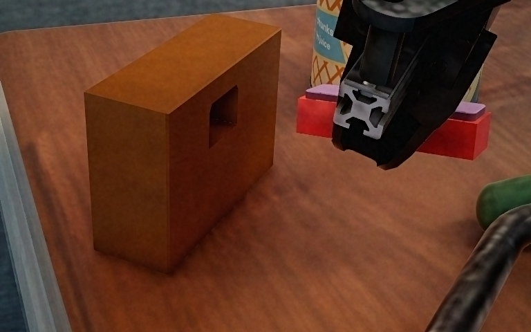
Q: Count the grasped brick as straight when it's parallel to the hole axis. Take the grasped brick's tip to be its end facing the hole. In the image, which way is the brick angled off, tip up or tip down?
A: Tip down
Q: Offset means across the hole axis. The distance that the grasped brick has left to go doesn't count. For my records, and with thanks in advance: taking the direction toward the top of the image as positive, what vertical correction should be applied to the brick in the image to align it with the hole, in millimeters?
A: -7.9 mm
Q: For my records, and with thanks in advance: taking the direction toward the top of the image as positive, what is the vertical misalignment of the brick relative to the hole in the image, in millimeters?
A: +7.9 mm
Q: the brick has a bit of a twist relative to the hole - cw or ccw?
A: cw
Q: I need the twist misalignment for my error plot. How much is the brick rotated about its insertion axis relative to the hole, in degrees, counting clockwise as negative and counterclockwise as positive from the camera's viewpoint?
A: -13°
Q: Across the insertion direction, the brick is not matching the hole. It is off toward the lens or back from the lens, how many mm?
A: Back from the lens, 10.1 mm.
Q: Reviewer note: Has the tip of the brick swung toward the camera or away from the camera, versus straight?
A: The tip has swung 5° away from the camera.
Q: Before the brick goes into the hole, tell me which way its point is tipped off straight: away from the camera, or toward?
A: Away
